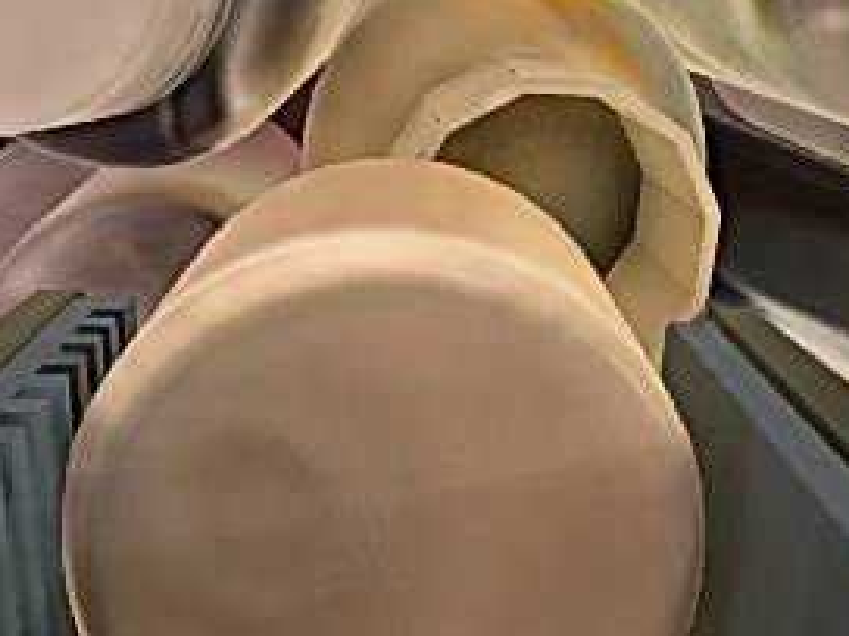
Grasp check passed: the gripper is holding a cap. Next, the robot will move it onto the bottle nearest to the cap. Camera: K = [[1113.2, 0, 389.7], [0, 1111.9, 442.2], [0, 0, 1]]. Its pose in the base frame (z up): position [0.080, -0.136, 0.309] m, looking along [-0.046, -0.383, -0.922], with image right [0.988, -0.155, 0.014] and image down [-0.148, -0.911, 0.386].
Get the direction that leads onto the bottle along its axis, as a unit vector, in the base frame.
[0.00, 0.00, -1.00]

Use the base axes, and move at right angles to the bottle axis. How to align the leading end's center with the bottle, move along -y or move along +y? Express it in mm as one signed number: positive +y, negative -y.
5

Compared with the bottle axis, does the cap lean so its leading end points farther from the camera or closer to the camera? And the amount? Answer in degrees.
farther, 1 degree

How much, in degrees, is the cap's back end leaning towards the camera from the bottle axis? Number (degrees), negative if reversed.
1

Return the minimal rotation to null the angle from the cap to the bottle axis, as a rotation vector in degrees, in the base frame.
[1, 1, 0]

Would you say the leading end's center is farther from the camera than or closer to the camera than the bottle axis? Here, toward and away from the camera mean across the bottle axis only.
farther

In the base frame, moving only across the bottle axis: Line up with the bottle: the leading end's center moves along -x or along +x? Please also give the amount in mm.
+x, 17 mm

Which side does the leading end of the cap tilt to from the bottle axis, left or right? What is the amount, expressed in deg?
right, 1 degree

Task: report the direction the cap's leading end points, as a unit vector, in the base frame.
[0.02, -0.02, -1.00]
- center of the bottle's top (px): [551, 251]
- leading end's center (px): [392, 394]
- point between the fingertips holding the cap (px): [390, 456]
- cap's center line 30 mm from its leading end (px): [390, 557]
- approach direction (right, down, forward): [-0.01, -0.39, 0.92]
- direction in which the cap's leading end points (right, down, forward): [0.00, -0.37, 0.93]
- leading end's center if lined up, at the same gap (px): [588, 308]
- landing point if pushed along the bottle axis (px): [388, 324]
